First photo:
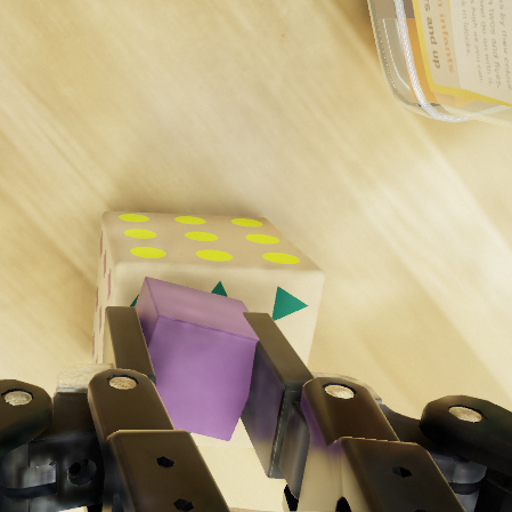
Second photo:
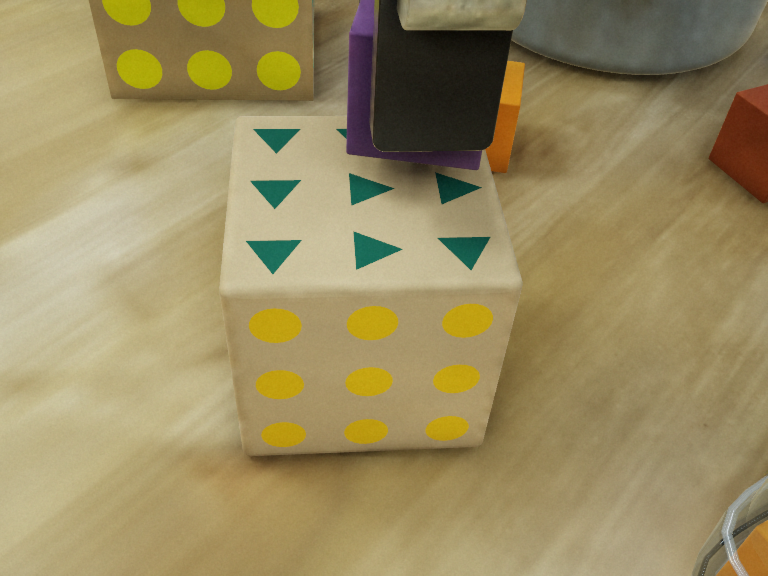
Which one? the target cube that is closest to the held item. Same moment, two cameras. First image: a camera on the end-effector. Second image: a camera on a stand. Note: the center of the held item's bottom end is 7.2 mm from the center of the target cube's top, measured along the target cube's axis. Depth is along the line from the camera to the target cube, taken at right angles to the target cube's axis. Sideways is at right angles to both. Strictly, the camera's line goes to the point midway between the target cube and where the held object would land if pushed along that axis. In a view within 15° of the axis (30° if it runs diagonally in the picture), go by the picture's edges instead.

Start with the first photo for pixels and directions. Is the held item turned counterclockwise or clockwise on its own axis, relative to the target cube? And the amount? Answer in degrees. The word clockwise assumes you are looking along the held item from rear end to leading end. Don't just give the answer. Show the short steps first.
Across its leading end, its midline runs from (129, 321) to (225, 345)
Matched to the target cube, that would run from (127, 331) to (227, 336)
So it's rolled about 12° clockwise
Final answer: clockwise, 12 degrees

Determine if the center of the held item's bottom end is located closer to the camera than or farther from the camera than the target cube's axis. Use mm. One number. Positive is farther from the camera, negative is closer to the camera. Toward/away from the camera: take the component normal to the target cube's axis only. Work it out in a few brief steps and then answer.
The first photo: leading end at (177, 333), target cube at (208, 362)
The second photo: leading end at (418, 126), target cube at (365, 188)
Let g be the gap along the axis, d the offset away from the first photo's camera, and s the offset to the right in the first photo
s ≈ -4.3 mm
In the first photo it looks -9.5 mm out along the axis: 0.49 g + 0.87 d + 0.02 s = -9.5
In the second photo it looks 12.9 mm out along the axis: 0.78 g - 0.33 d - 0.53 s = 12.9
Solving: g = 7.3 mm, d = -14.9 mm
Final answer: -14.9
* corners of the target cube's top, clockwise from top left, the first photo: (116, 263), (328, 272), (290, 452), (100, 442)
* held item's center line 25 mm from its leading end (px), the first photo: (195, 380)
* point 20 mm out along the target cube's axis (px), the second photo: (368, 101)
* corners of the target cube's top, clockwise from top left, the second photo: (235, 112), (476, 112), (525, 282), (218, 289)
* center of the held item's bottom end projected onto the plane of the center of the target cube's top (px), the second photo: (415, 155)
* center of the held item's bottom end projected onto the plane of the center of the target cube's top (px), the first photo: (172, 322)
